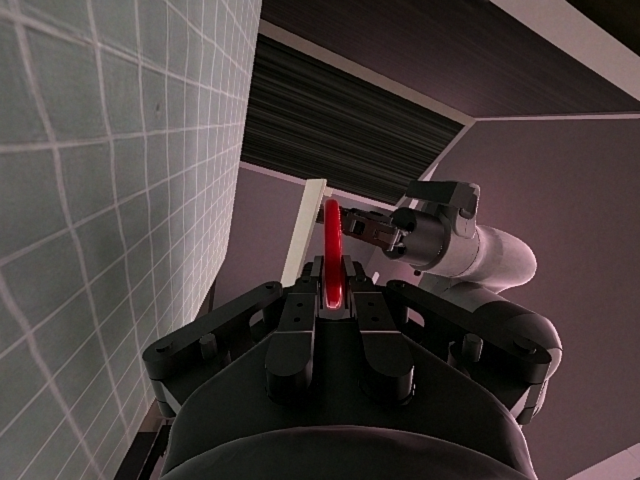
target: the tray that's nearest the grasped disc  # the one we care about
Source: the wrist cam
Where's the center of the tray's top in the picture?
(298, 247)

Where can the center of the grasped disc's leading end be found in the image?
(325, 253)

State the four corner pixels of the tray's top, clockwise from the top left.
(309, 177), (327, 180), (282, 340), (281, 284)

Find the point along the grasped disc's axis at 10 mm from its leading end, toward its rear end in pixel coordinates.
(336, 253)

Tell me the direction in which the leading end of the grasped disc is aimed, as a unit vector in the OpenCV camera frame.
[-1.00, 0.02, 0.05]

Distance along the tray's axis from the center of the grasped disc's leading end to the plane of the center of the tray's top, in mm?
21.5 mm

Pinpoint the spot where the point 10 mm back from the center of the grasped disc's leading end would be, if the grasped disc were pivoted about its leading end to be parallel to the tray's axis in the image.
(335, 255)

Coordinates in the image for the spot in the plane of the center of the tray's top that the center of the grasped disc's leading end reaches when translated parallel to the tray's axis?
(303, 248)

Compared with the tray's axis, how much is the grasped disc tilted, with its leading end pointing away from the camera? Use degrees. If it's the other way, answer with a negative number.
18

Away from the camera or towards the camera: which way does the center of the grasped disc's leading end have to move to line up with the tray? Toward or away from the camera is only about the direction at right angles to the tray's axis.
away

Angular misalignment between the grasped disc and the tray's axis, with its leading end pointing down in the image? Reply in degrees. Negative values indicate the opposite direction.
13

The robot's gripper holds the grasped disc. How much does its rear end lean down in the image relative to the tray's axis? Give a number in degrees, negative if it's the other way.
-13
